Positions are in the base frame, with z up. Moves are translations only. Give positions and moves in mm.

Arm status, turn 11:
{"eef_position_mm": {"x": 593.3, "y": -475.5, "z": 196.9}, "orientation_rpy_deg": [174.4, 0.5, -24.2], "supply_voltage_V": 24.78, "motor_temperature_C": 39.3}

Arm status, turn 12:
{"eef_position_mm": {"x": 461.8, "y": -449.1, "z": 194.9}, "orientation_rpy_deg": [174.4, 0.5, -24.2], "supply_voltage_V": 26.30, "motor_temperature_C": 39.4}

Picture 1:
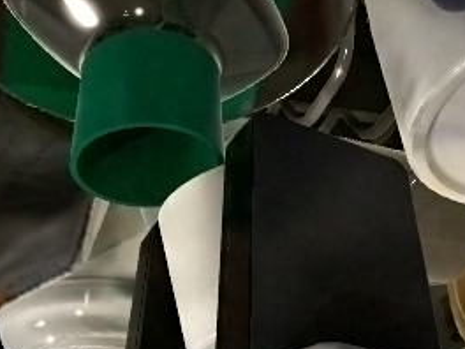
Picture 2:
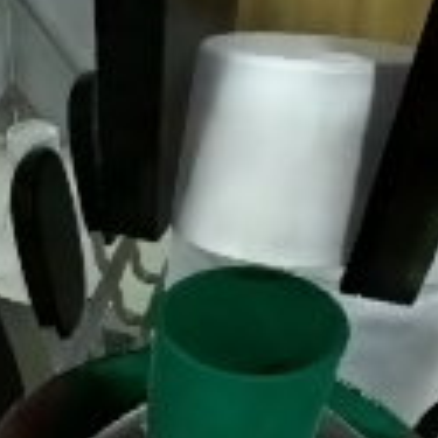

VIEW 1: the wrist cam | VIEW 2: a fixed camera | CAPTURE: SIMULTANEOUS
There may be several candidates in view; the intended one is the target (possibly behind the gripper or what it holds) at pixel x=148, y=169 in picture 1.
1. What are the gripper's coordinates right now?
{"x": 461.8, "y": -449.1, "z": 194.9}

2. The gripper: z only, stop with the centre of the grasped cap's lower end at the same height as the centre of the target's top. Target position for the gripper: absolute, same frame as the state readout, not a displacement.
{"x": 461.8, "y": -449.1, "z": 192.2}

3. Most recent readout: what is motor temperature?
39.4 C

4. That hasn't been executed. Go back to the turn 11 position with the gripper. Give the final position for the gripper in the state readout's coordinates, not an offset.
{"x": 593.3, "y": -475.5, "z": 196.9}
